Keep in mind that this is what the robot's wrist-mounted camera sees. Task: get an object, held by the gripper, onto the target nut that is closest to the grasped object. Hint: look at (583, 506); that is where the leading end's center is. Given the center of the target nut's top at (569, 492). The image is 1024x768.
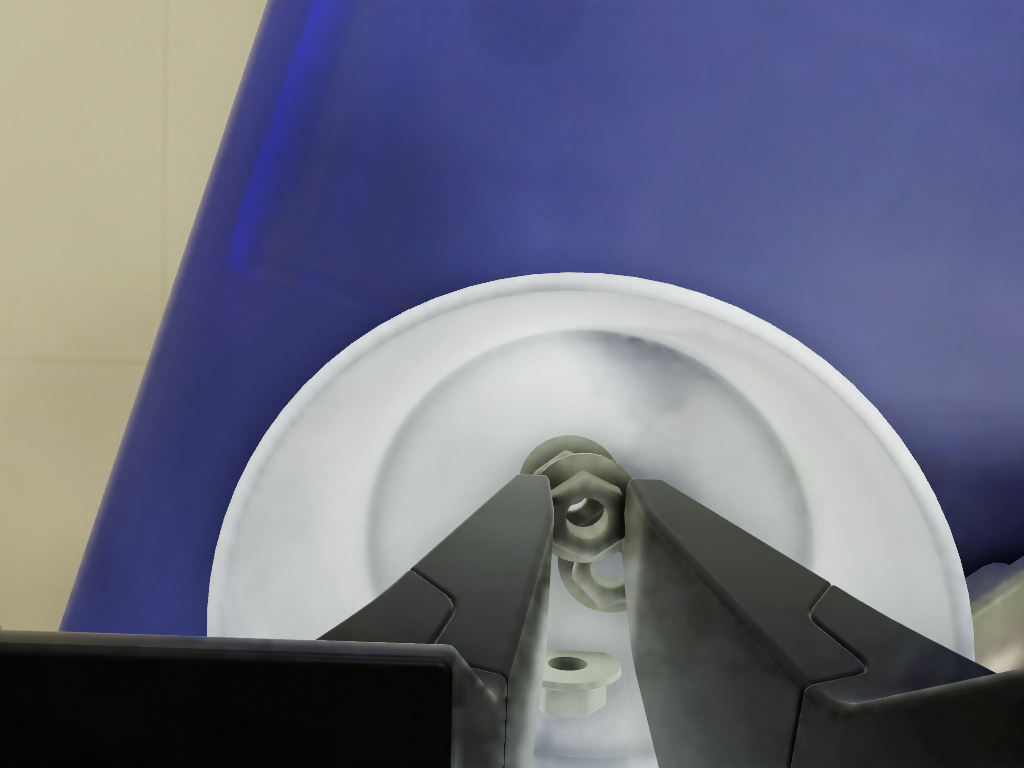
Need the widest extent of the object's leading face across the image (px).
112 px
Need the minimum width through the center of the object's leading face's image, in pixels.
107 px
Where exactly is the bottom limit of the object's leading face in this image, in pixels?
(582, 560)
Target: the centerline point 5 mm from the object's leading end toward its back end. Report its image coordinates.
(587, 518)
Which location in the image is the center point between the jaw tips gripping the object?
(575, 518)
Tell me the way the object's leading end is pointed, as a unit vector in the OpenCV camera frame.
[0.00, -0.15, 0.99]
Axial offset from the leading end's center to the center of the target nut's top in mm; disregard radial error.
Unclear from nearly end-on: probably 0 to 10 mm. A side view would help.
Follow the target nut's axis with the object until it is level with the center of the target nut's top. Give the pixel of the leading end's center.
(584, 501)
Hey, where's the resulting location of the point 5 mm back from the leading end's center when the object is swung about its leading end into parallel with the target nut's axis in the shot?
(582, 514)
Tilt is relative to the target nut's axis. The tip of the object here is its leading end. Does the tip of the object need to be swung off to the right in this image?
Yes.
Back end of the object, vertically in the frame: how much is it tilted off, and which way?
6°, down
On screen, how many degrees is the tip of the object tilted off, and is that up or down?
6°, up
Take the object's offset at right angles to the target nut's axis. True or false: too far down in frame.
True
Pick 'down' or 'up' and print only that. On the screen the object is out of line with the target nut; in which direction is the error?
down
